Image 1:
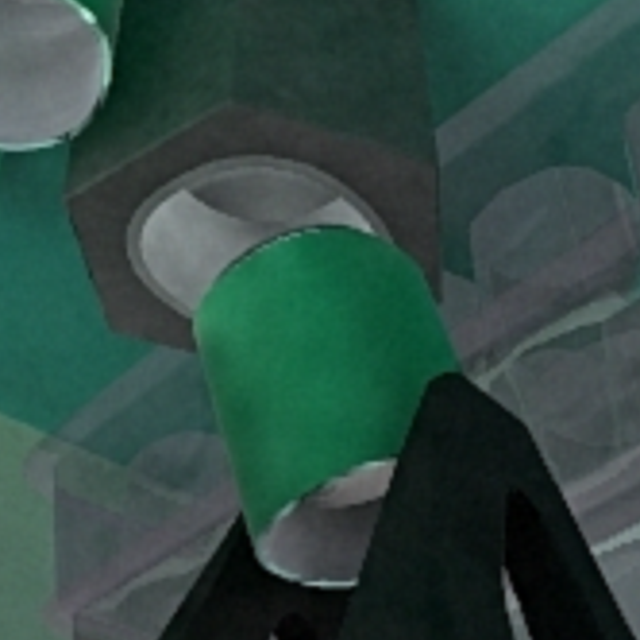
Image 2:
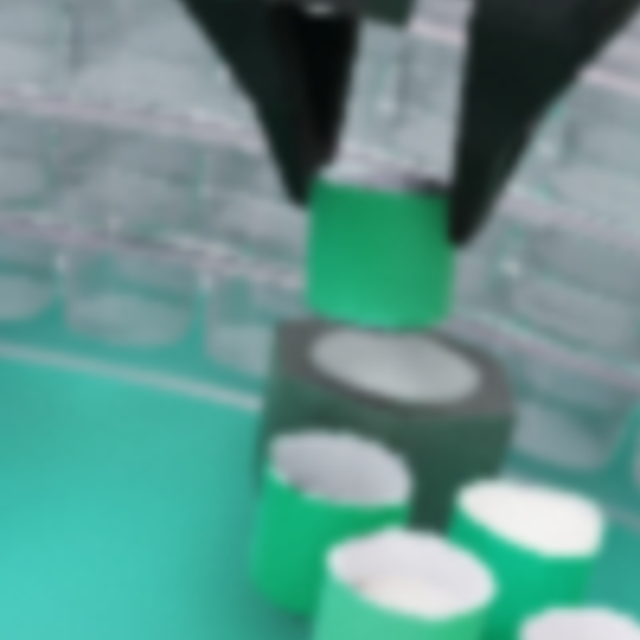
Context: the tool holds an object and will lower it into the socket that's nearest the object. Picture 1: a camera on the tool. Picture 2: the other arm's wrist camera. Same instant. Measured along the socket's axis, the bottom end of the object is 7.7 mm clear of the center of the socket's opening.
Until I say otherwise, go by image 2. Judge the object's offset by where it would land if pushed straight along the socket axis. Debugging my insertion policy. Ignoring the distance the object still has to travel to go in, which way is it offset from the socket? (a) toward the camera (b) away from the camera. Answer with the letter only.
b
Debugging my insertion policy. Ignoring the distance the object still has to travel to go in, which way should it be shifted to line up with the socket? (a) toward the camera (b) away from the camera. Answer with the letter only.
a
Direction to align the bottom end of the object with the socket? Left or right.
right
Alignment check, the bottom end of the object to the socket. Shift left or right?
right
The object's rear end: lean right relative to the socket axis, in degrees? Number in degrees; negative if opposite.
-5
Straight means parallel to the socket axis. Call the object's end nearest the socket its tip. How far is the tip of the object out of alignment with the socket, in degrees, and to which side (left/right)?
5 degrees, right
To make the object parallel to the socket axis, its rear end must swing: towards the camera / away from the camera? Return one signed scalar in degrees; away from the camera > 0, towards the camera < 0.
-13
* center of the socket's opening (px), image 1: [261, 255]
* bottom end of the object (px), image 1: [303, 283]
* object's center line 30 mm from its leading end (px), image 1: [372, 484]
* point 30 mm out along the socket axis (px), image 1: [263, 446]
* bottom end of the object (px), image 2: [376, 325]
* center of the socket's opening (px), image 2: [395, 363]
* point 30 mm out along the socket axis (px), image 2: [420, 253]
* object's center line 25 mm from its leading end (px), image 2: [384, 224]
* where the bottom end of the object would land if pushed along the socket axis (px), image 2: [370, 352]
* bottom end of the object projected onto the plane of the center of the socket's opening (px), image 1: [301, 239]
